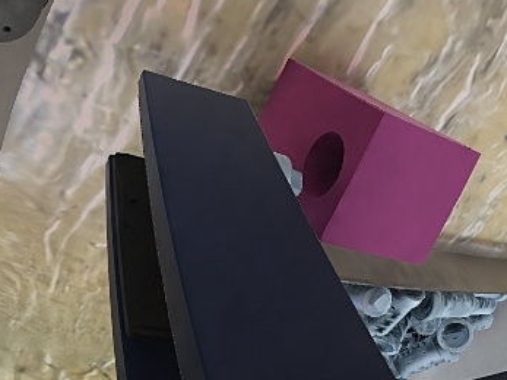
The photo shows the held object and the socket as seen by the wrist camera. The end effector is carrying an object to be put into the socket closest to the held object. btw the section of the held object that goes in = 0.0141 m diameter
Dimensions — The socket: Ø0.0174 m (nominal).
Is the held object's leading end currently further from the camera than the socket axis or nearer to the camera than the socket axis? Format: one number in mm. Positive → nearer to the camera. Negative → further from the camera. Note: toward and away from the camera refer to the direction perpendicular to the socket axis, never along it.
-1.6
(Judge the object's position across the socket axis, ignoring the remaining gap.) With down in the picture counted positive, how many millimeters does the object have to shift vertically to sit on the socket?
-7.8 mm
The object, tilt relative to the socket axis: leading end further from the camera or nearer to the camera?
Nearer
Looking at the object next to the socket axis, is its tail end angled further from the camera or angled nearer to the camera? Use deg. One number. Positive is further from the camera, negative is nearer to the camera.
8
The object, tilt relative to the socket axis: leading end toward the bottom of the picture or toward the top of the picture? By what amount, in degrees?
Up, 2°
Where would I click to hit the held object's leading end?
x=295, y=188
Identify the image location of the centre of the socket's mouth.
x=322, y=164
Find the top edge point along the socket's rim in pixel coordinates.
x=333, y=131
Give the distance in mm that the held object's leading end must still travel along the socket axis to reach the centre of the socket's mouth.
4.0 mm
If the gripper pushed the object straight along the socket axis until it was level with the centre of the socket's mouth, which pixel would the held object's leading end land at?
x=308, y=192
